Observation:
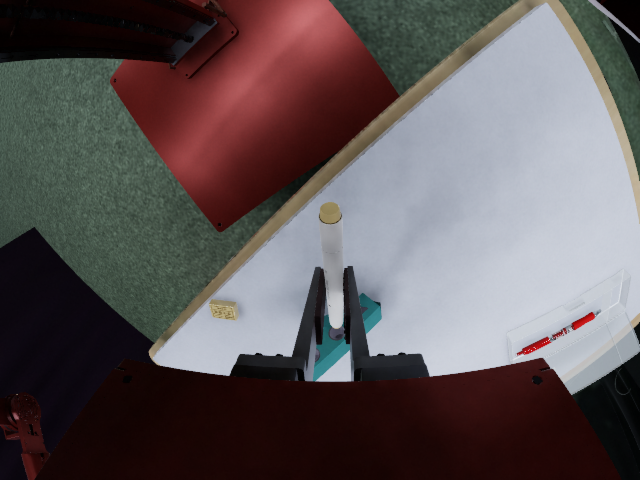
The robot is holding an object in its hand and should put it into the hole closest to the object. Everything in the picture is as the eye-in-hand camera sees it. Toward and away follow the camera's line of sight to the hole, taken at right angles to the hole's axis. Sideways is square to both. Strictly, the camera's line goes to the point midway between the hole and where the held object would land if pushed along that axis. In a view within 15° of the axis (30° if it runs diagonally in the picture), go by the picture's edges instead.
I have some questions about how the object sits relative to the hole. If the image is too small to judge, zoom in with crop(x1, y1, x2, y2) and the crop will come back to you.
crop(280, 270, 380, 370)
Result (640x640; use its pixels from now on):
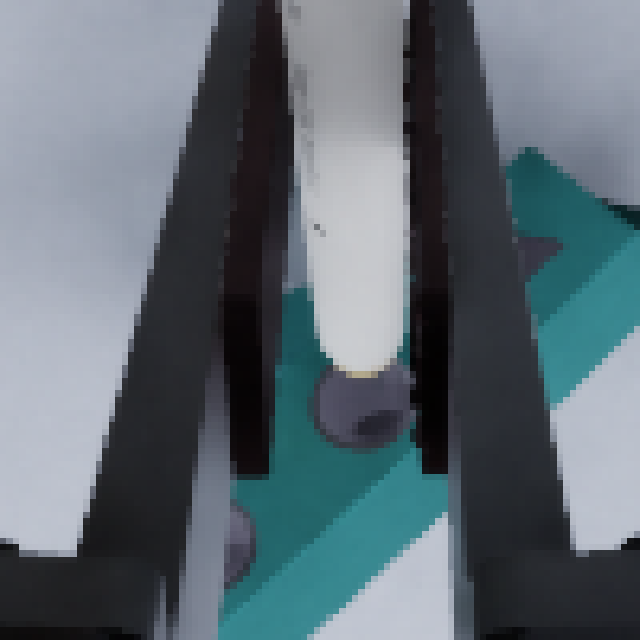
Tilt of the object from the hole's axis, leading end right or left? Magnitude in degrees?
left, 8 degrees
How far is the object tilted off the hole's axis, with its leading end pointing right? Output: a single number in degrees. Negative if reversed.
-8
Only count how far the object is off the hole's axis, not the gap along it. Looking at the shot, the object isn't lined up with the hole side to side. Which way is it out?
Right
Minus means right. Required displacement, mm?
3.1 mm
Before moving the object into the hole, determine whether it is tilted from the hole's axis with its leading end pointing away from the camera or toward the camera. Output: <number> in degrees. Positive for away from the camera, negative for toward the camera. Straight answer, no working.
6
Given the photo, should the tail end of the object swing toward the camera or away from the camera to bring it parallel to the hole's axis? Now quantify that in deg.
away, 6 degrees
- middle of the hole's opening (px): (363, 400)
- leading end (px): (362, 346)
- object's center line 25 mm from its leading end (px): (358, 274)
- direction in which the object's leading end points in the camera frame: [0.07, 0.62, 0.79]
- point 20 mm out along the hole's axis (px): (336, 345)
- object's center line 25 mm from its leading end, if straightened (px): (325, 268)
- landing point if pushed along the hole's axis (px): (376, 377)
